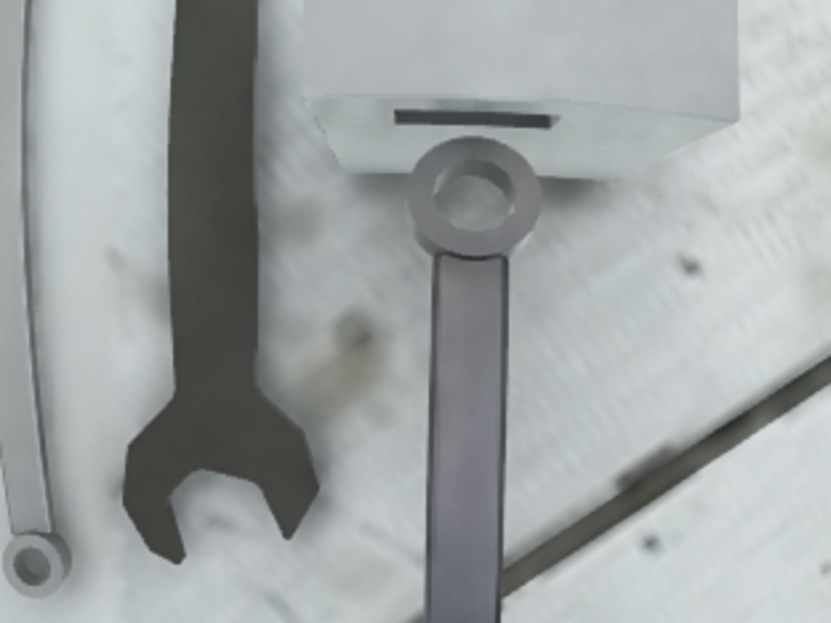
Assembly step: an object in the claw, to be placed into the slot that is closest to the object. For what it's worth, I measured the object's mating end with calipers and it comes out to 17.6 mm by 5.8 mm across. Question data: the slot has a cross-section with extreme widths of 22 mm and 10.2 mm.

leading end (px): (473, 145)
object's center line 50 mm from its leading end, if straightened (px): (467, 494)

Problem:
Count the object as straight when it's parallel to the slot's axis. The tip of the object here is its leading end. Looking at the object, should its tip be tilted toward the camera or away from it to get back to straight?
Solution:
toward

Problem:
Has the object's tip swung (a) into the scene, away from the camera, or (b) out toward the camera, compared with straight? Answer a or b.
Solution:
a
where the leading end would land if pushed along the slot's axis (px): (473, 118)
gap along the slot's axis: 3.9 mm
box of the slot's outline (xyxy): [394, 110, 562, 129]
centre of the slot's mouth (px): (476, 118)
